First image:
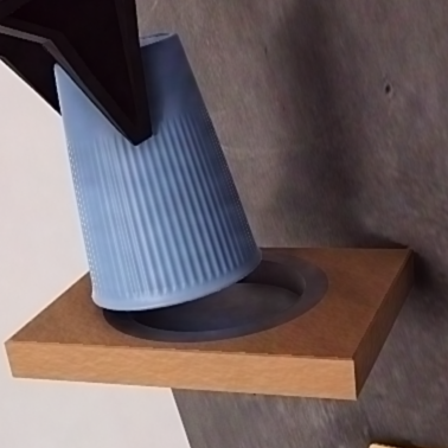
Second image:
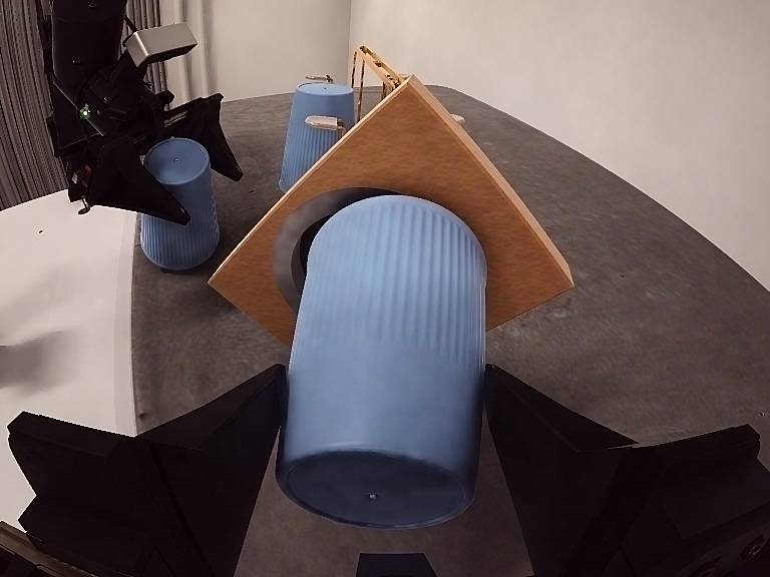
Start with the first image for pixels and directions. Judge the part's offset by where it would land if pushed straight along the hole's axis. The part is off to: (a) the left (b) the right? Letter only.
a

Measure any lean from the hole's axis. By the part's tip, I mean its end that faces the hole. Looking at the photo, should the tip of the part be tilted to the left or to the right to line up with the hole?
To the left.

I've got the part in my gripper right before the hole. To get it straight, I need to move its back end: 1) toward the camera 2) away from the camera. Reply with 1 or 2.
1

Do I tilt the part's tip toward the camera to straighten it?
No.

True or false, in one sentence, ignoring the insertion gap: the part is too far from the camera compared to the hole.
True, it is too far from the camera.
